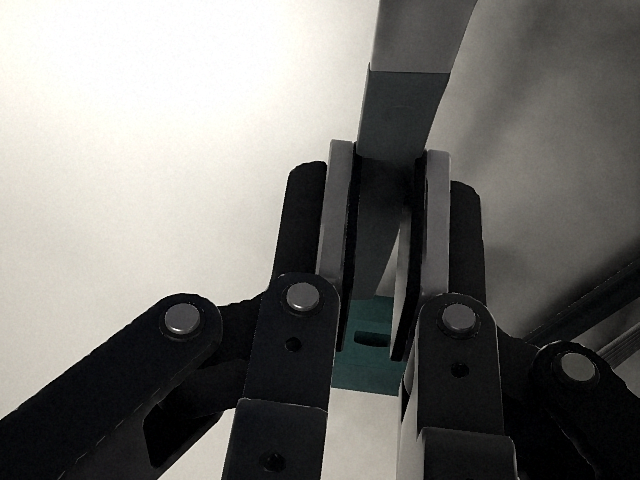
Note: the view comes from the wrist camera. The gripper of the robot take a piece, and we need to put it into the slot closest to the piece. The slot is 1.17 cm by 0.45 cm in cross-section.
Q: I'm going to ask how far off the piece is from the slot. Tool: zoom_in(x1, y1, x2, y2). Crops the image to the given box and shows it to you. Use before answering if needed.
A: zoom_in(260, 240, 410, 390)
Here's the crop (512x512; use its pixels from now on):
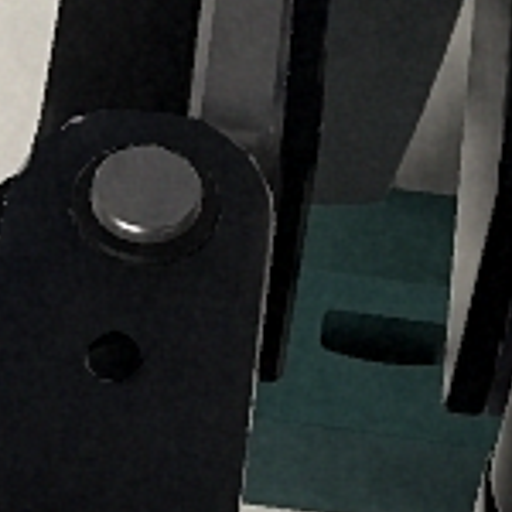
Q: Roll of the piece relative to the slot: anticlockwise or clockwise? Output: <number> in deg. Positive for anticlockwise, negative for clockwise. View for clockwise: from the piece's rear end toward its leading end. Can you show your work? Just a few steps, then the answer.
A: Across its leading end, its midline runs from (274, 189) to (384, 192)
Matched to the slot, that would run from (274, 183) to (383, 198)
So it's rolled about 7° anticlockwise
So: +7
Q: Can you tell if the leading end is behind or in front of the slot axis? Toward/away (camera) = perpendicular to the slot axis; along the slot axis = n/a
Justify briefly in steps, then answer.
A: Leading end at (329, 190), slot at (384, 339)
Gap along the axis ≈ 20.0 mm
Pushed straight in, it lands at (313, 260)
Its miss has a component of 55.9 px away from the viewer
Scale that way ≈ 10.32 px/mm
Offset = 55.9 / 10.32 = 5.4 mm
So: Behind
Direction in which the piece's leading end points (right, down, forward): [-0.04, 0.39, 0.92]
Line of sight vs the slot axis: 17°
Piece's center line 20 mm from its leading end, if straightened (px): (348, 108)
